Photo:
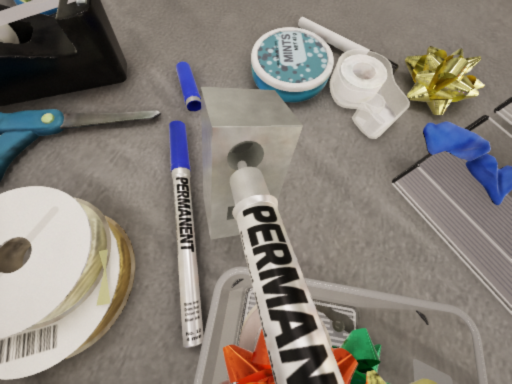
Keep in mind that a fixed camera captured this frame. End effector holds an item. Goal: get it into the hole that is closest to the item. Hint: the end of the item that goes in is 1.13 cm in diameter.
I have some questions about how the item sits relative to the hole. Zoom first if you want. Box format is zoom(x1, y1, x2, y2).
zoom(170, 90, 310, 230)
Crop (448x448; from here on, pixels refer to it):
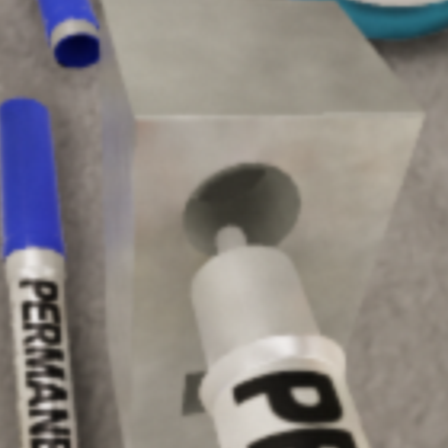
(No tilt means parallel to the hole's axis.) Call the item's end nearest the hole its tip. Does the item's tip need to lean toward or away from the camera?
It needs to lean away from the camera.
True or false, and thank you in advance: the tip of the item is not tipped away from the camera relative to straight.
True
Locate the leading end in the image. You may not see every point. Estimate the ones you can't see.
(227, 230)
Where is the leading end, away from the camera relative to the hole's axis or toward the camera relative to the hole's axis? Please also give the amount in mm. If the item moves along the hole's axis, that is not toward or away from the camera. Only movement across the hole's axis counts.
1.2 mm toward
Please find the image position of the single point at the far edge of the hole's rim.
(258, 256)
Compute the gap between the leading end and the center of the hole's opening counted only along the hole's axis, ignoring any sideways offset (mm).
2.9
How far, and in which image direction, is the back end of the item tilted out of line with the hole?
2° to the left
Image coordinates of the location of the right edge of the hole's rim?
(300, 192)
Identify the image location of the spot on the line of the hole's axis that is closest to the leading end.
(249, 230)
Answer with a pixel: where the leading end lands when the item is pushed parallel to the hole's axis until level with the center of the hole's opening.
(221, 214)
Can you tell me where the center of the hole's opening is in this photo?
(242, 214)
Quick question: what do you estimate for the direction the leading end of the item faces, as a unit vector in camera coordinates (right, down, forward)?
[-0.25, -0.76, 0.60]
